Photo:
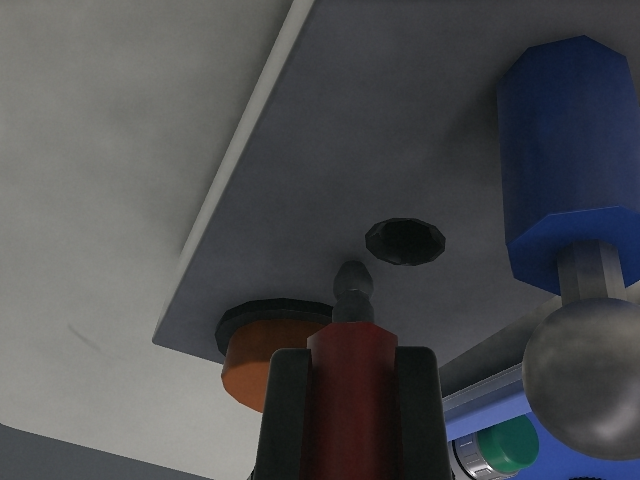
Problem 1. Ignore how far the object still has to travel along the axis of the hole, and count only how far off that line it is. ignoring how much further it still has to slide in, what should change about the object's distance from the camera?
make it closer
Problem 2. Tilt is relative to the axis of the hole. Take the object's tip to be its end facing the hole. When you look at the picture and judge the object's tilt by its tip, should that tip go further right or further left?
The tip should go further right.
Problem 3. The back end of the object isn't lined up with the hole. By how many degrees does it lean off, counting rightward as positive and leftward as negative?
+6°
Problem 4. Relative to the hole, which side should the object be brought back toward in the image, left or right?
Right
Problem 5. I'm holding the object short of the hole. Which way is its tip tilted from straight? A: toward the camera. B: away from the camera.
B
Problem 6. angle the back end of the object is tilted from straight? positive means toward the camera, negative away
+4°
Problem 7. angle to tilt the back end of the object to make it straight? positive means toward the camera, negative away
-4°
